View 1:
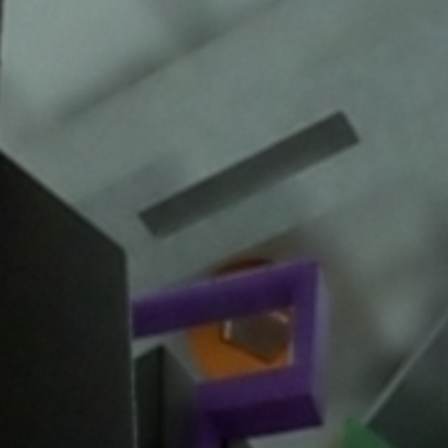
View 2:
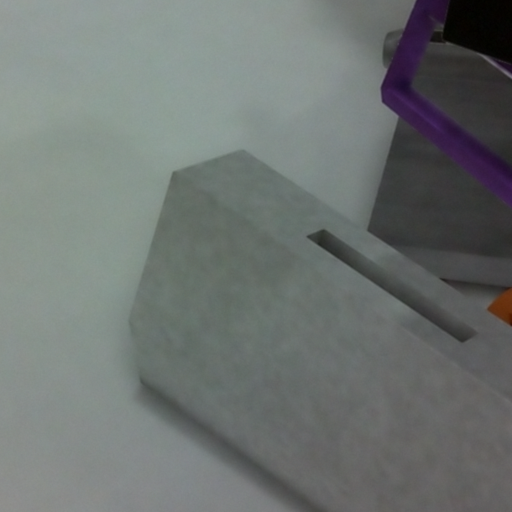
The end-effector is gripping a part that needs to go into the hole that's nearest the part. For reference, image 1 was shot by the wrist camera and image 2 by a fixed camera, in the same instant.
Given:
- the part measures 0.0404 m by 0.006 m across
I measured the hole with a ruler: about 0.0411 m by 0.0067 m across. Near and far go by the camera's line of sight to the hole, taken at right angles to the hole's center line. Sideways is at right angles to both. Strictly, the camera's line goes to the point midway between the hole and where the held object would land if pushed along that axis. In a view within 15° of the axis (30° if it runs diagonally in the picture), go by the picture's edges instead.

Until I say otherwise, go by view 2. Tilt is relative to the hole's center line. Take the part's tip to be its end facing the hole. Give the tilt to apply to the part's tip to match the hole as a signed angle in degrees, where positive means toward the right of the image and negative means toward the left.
+2°
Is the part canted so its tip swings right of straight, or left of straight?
Left
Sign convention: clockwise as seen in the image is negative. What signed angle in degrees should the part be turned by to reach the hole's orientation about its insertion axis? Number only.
12
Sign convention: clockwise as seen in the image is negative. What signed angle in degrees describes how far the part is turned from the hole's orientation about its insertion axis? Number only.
-12
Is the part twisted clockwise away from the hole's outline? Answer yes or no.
Yes
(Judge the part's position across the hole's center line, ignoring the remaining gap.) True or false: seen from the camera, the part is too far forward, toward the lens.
True
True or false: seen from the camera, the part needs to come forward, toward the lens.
False
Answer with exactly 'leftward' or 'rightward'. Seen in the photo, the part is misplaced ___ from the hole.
rightward
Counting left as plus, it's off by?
-2 mm
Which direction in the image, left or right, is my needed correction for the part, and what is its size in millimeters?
Left, 2 mm
